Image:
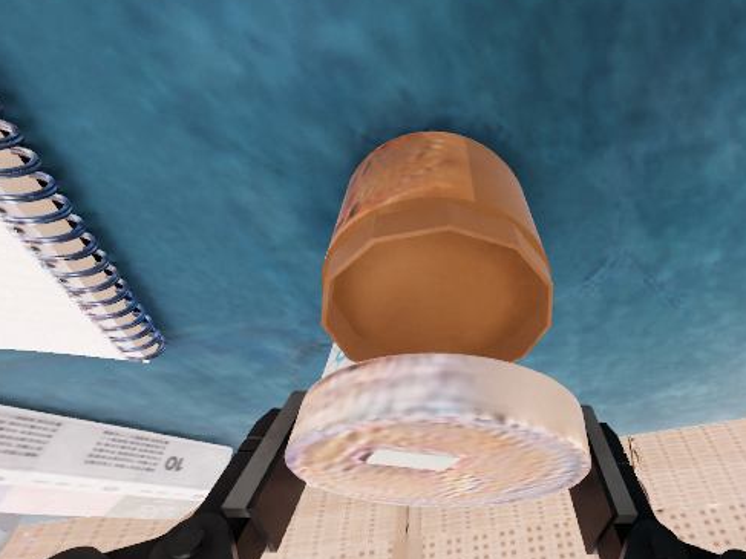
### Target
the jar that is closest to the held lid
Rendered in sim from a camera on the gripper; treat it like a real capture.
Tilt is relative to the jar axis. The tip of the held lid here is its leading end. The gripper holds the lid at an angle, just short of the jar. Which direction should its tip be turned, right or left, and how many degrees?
Left, 6 degrees

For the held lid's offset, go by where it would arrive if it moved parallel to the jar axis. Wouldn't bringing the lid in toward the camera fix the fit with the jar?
Yes

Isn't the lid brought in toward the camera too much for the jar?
No

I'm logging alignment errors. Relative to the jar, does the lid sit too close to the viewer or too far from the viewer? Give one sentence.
It sits too far from the viewer.
